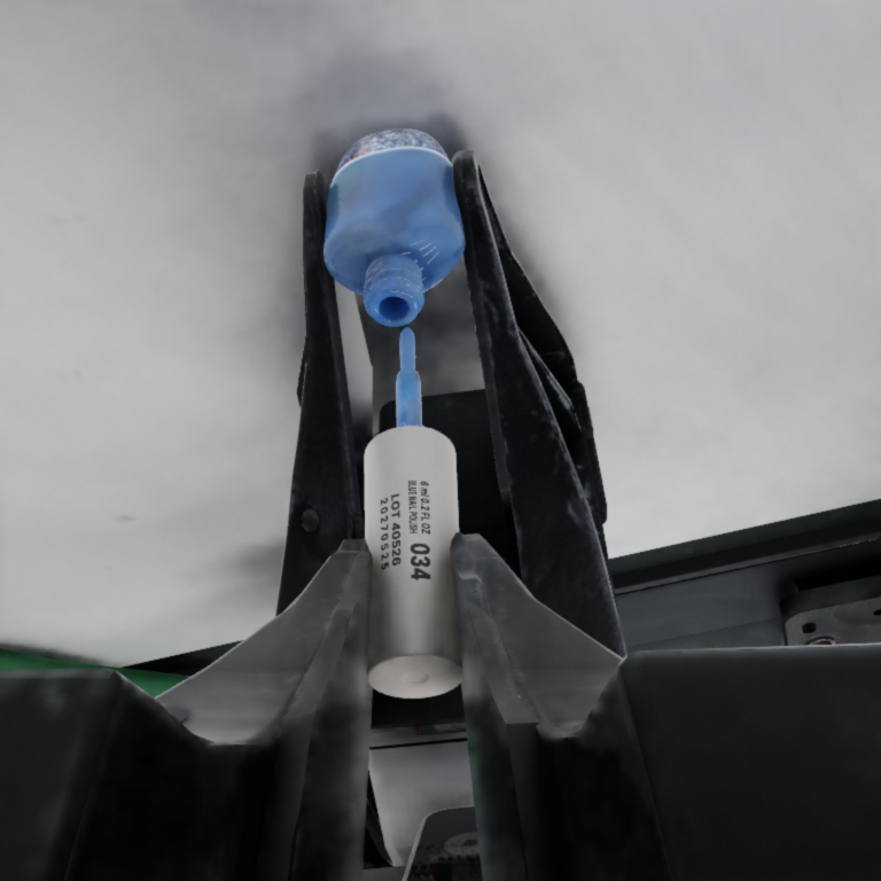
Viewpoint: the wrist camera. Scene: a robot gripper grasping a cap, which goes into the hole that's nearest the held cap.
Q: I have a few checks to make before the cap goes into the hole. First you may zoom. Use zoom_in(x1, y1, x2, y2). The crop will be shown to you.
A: zoom_in(320, 260, 480, 420)
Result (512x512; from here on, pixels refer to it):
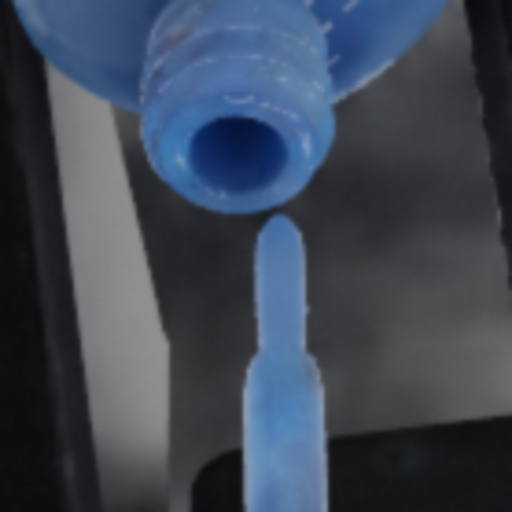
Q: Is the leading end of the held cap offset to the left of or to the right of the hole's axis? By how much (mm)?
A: Right, 2.6 mm
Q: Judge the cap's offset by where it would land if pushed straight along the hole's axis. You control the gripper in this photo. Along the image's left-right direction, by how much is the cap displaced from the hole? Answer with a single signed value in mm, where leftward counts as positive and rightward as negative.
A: -2.6 mm
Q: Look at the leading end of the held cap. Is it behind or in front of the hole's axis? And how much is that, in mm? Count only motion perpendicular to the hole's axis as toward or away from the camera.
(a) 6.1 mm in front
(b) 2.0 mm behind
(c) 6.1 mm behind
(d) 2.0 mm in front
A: b
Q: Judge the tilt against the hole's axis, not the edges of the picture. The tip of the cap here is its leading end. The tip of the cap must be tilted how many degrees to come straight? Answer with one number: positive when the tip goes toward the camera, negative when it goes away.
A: +2°
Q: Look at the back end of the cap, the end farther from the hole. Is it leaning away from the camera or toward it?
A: Toward it
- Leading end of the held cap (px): [279, 223]
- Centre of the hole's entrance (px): [237, 155]
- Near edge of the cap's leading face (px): [279, 206]
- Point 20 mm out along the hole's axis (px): [241, 377]
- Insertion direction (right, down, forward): [-0.04, -0.77, 0.64]
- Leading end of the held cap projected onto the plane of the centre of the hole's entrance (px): [278, 176]
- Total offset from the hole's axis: 3.3 mm
